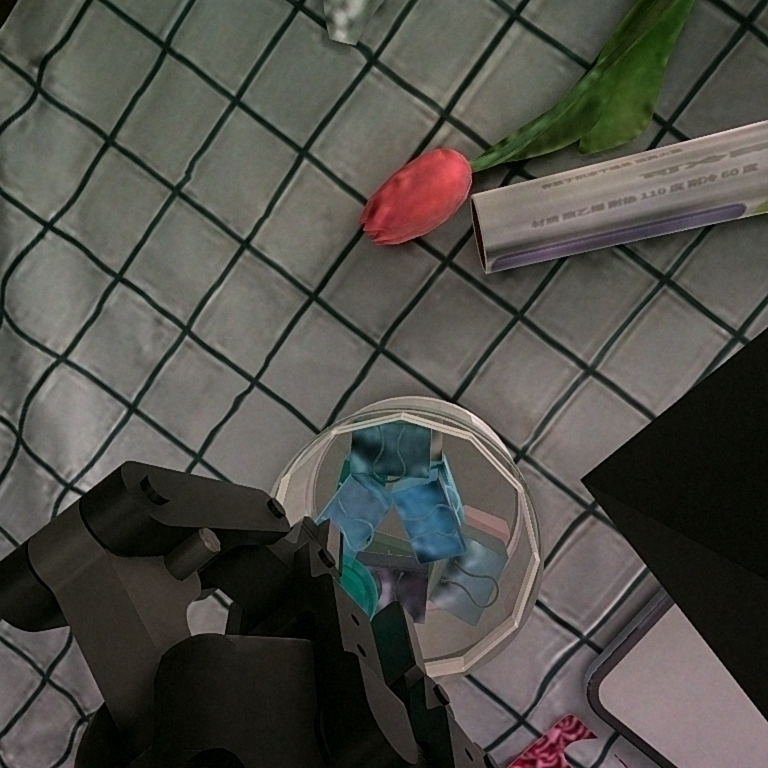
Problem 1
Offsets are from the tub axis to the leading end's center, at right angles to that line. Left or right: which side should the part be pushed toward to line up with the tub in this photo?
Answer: right

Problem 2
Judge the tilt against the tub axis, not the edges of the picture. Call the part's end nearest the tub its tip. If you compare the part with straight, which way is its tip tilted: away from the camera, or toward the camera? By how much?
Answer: Toward the camera, 6 degrees

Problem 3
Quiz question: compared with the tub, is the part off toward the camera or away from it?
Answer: Away from it
